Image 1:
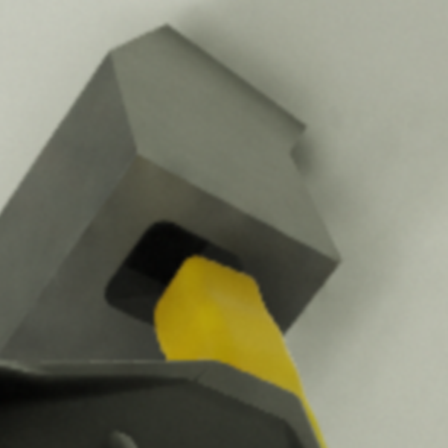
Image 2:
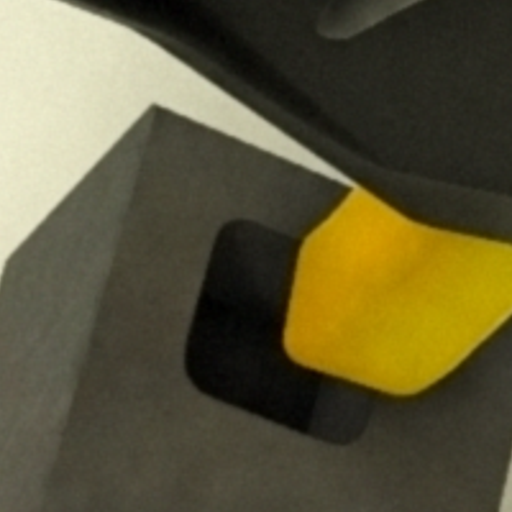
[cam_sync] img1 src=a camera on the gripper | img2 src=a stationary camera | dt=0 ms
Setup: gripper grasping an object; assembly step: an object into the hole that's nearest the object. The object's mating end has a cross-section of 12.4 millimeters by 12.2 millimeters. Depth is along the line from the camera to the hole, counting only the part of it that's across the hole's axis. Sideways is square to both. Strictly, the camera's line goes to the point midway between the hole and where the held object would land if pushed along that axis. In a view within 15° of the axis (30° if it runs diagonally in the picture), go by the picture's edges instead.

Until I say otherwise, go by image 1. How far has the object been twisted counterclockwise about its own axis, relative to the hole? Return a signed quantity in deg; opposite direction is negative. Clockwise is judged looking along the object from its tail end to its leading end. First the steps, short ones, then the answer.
Across its leading end, its midline runs from (184, 319) to (221, 260)
Matched to the hole, that would run from (181, 317) to (223, 261)
So it's rolled about 5° counterclockwise
So: 5
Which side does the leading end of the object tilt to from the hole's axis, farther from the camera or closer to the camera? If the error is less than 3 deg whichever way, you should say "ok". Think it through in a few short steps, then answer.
If it were straight, the object would be seen about 34° from end-on
It's seen about 34° from end-on
Its tail end leans 34 - 34 = 0°
So: ok
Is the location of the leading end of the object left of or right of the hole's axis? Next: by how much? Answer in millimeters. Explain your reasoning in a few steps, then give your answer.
Leading end at (202, 289), hole at (173, 281)
Gap along the axis ≈ 1.8 mm
Pushed straight in, it lands at (200, 283)
Its miss has a component of 25.2 px right
Scale that way ≈ 7.14 px/mm
Offset = 25.2 / 7.14 = 3.5 mm
So: 3.5 mm right
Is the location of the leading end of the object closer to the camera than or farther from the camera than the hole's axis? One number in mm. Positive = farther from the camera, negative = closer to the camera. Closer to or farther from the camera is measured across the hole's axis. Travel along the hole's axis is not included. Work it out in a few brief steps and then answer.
Image 1: leading end at (202, 289), hole at (173, 281)
Image 2: leading end at (346, 324), hole at (291, 332)
Let g be the gap along the axis, d the offset away from image 1's camera, and s the offset to the right in image 1
s ≈ 3.5 mm
In image 1 it looks 2.3 mm out along the axis: 0.55 g + 0.84 d - 0.01 s = 2.3
In image 2 it looks 2.3 mm across the axis (down is positive): 0.98 d + 0.19 s = 2.3
Solving: g = 1.7 mm, d = 1.7 mm
So: 1.7
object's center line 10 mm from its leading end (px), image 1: (216, 329)
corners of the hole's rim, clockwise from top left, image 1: (157, 213), (250, 262), (188, 343), (96, 299)
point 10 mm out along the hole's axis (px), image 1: (184, 320)
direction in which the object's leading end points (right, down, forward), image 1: [-0.21, -0.41, 0.89]
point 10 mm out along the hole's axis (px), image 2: (344, 287)
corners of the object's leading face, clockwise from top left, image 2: (292, 241), (419, 284), (401, 406), (272, 364)
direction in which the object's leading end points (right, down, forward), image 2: [-0.32, 0.37, 0.87]
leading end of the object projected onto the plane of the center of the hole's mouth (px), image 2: (337, 332)
